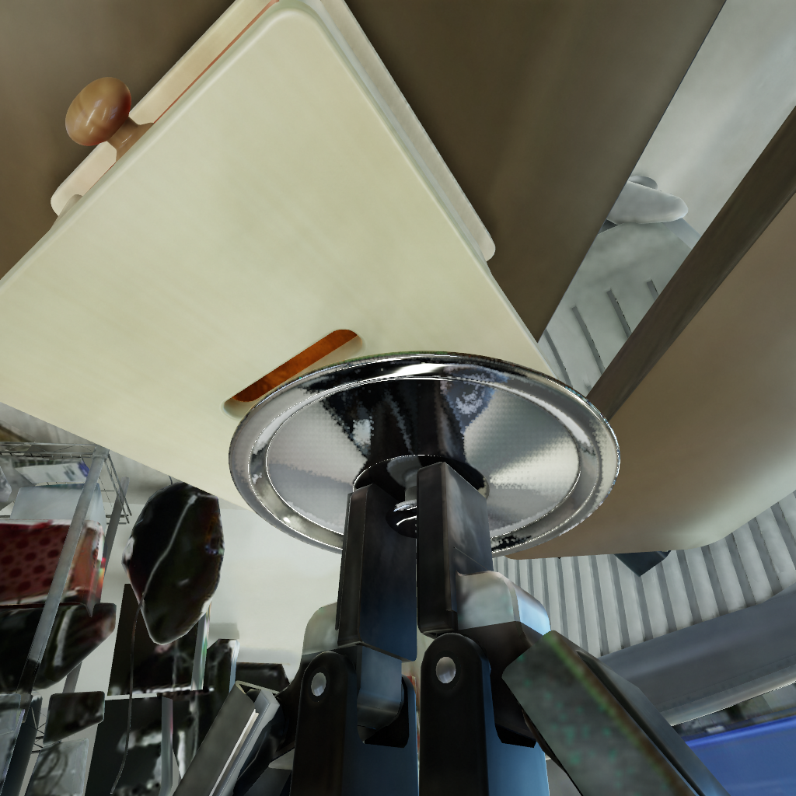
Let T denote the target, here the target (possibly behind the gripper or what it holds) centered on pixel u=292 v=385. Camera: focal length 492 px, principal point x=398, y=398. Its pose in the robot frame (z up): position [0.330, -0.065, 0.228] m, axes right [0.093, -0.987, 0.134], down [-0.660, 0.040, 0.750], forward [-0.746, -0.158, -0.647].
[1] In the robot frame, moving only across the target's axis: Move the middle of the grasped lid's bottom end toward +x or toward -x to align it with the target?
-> -x
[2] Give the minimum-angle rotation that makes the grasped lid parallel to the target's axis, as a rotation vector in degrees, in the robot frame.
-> [9, 1, 0]
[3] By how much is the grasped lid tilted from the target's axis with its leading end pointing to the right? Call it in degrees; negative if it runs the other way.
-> +9
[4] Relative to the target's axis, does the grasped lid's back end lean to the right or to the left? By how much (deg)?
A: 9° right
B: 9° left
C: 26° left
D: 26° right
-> B
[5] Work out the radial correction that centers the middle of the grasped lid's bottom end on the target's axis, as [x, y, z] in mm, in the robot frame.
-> [-13.5, 31.2, 0.0]
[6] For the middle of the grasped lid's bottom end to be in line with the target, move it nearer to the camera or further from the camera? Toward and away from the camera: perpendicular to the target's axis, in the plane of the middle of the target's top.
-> further
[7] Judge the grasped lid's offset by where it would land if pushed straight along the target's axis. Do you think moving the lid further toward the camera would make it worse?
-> Yes
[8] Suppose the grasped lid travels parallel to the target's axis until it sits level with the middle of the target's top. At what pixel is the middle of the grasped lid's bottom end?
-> x=386, y=354
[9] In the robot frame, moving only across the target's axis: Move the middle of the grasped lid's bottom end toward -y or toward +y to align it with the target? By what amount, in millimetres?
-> +y, 31.2 mm
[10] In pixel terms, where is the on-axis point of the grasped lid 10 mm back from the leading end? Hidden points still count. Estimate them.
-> x=407, y=512
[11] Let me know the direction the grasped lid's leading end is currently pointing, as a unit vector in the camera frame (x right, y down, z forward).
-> [0.02, -0.76, 0.65]
